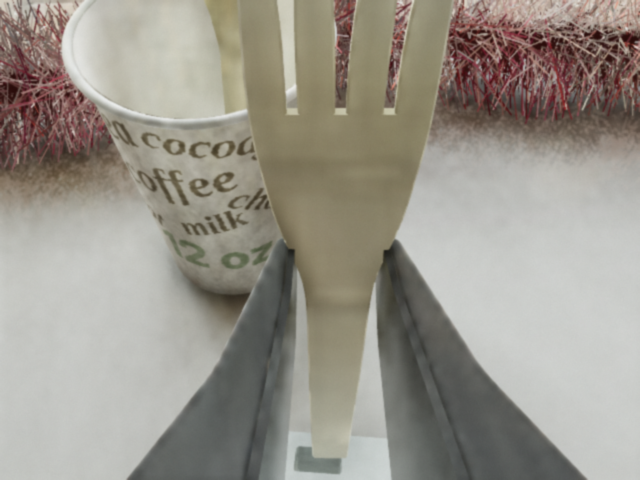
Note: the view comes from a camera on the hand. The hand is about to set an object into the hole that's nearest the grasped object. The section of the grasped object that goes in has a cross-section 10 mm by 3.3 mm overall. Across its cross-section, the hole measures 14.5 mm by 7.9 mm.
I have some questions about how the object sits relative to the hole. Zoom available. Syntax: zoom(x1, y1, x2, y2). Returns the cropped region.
zoom(270, 350, 400, 480)
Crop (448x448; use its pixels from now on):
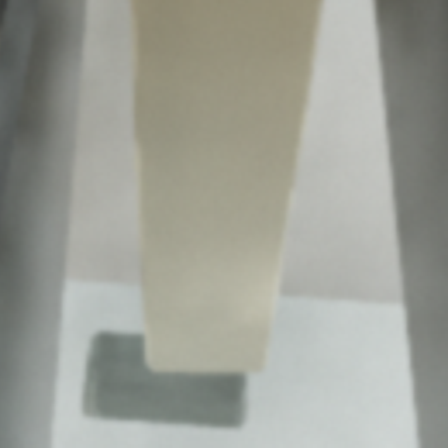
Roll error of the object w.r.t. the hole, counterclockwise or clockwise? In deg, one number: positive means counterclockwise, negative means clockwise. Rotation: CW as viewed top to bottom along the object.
4
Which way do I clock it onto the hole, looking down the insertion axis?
Clockwise
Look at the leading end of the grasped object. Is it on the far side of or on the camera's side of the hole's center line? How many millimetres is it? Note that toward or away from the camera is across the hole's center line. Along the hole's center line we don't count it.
Camera's side, 4.5 mm
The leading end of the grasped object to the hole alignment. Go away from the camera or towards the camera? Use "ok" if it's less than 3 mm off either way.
Away
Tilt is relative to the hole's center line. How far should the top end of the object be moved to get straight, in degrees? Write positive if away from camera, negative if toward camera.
+2°
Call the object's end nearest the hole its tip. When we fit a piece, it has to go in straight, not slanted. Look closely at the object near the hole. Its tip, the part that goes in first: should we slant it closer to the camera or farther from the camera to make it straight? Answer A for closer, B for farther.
A
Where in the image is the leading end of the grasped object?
[206, 353]
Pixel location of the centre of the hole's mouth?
[166, 378]
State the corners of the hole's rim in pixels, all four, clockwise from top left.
[89, 329], [250, 341], [245, 429], [80, 417]
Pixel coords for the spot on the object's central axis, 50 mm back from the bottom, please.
[216, 104]
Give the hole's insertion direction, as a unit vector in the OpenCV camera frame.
[0.00, 0.61, 0.80]
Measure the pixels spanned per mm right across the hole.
11.3
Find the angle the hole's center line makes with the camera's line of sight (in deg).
18°
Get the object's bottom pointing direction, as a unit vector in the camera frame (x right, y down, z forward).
[0.00, 0.58, 0.82]
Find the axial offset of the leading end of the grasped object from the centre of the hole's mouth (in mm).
20.3 mm
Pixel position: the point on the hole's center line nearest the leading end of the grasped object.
[166, 296]
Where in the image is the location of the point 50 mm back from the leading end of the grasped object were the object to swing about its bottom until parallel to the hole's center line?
[218, 80]
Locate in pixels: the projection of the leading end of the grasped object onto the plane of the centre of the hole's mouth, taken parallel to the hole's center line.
[203, 431]
